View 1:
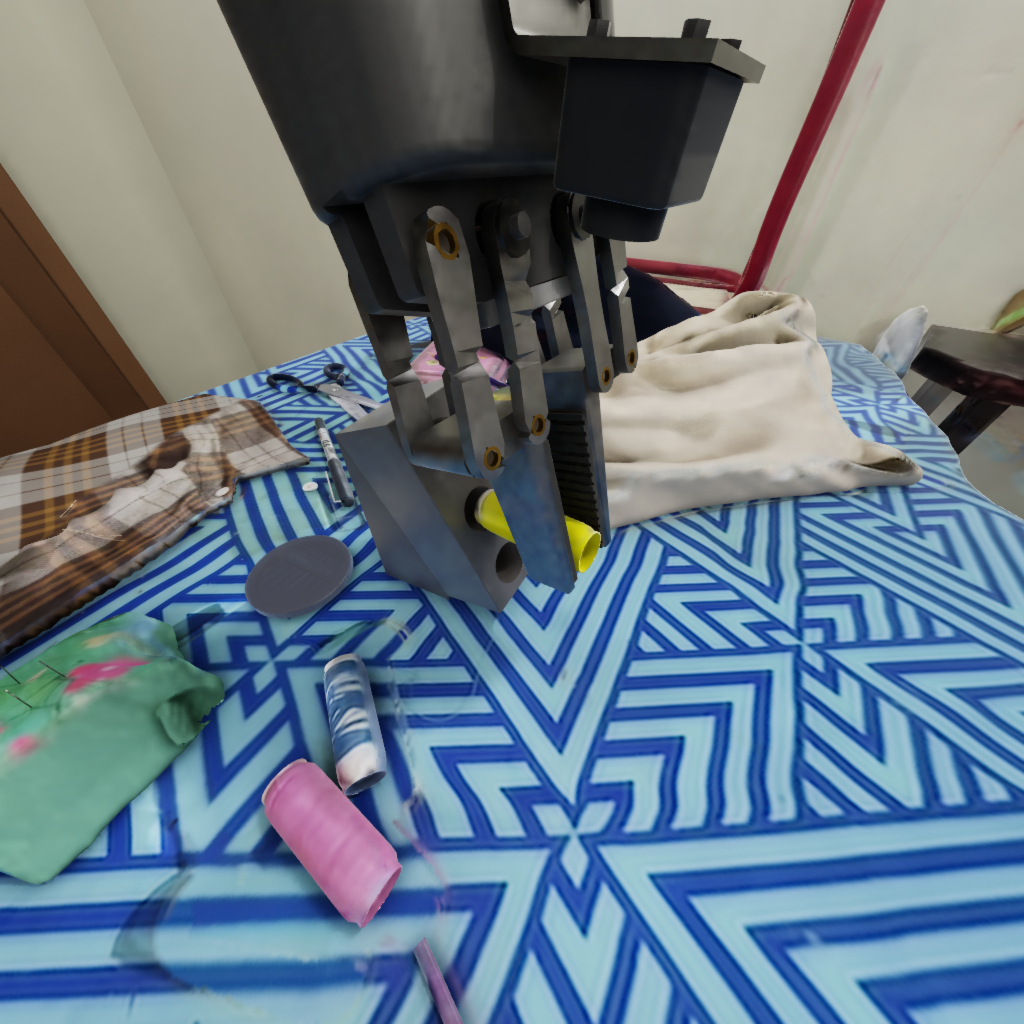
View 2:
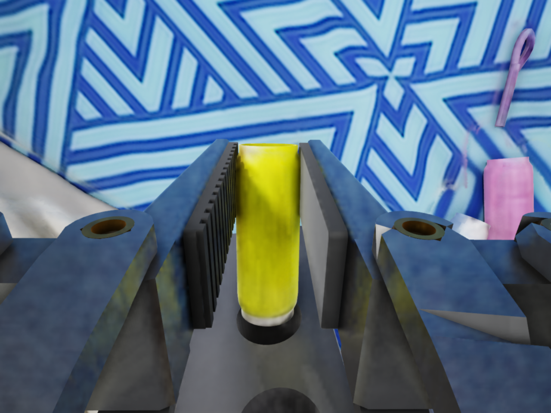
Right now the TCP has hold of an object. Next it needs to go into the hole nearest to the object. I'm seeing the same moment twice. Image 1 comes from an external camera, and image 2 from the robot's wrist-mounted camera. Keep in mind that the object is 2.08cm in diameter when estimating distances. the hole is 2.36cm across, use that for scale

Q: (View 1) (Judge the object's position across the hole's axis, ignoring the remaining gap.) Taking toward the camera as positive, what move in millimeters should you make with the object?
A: -1 mm

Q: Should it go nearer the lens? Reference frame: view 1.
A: No

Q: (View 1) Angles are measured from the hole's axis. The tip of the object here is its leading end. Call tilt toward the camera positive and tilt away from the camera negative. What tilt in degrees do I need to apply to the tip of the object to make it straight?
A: -6°

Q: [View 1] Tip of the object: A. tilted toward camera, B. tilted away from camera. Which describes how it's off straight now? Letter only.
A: A

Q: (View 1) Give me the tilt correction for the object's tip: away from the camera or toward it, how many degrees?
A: Away from the camera, 6°

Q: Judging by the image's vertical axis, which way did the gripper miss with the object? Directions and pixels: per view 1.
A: Up

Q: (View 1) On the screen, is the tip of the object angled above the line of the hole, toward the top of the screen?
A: Yes

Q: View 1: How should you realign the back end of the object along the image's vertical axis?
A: Tilt it up
